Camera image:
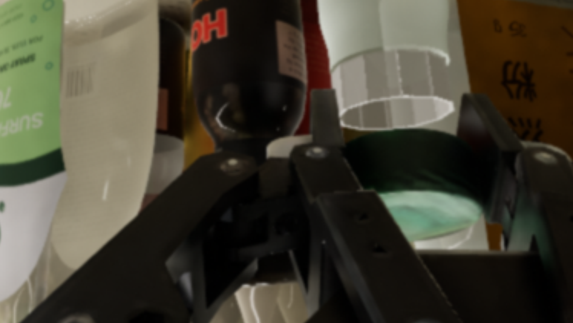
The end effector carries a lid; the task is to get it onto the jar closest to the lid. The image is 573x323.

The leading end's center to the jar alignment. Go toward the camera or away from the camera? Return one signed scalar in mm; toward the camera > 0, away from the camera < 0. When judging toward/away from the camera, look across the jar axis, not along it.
-3
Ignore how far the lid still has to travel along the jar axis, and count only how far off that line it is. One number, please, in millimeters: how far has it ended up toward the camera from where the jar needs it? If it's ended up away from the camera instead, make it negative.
+3 mm
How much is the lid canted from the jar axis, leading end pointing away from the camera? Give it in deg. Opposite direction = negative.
+14
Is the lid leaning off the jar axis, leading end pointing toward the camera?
no
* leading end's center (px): [401, 161]
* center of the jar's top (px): [394, 114]
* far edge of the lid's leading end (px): [404, 189]
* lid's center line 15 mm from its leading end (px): [406, 211]
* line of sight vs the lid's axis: 65°
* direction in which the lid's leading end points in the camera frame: [-0.01, -0.83, 0.56]
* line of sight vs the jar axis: 74°
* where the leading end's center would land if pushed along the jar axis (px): [395, 111]
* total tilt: 14°
